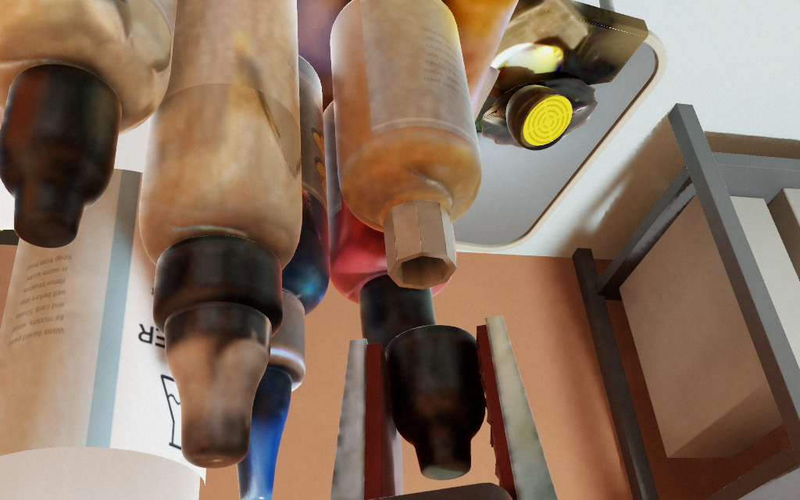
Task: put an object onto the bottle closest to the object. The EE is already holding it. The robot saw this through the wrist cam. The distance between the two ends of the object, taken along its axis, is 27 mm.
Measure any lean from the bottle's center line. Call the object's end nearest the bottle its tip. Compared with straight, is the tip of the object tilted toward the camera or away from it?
The tip is tilted 3° away from the camera.
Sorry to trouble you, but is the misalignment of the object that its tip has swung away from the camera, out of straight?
Yes
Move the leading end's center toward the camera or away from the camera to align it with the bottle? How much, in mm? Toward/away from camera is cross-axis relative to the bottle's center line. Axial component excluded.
4.9 mm toward
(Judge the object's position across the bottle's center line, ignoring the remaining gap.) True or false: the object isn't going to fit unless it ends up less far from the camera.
True
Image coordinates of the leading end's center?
[431, 348]
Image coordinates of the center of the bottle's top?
[422, 271]
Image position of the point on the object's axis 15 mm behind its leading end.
[438, 413]
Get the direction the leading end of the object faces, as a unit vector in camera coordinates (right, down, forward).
[-0.08, -0.80, 0.60]
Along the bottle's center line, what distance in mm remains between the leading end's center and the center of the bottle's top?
16.2 mm
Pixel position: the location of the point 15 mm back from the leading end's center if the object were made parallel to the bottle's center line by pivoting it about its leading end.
[439, 414]
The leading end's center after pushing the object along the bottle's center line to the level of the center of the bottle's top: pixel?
[423, 283]
